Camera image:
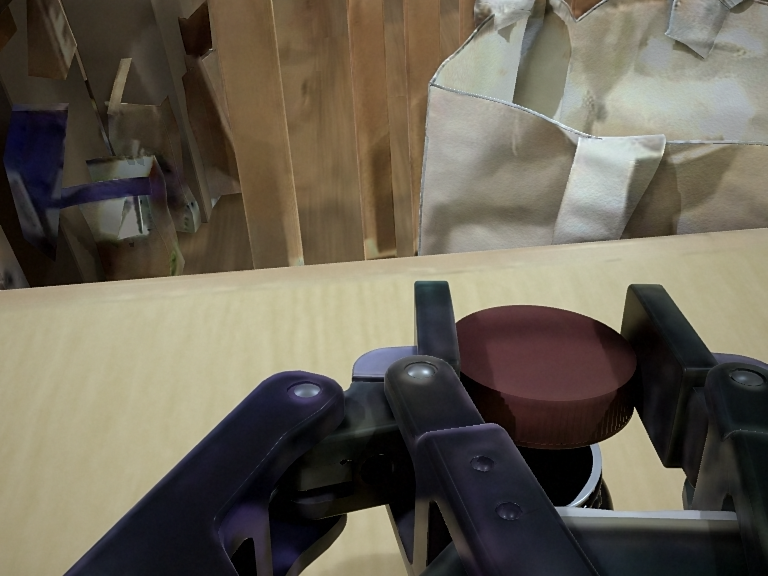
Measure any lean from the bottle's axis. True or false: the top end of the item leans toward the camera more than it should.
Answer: False

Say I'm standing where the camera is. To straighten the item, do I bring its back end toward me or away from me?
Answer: Toward

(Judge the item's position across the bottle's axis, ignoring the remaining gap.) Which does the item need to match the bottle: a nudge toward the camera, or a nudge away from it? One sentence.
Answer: It needs a nudge away from the camera.

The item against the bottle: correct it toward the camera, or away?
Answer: away

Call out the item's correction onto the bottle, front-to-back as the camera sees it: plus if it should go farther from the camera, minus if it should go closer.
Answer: +2.9 mm
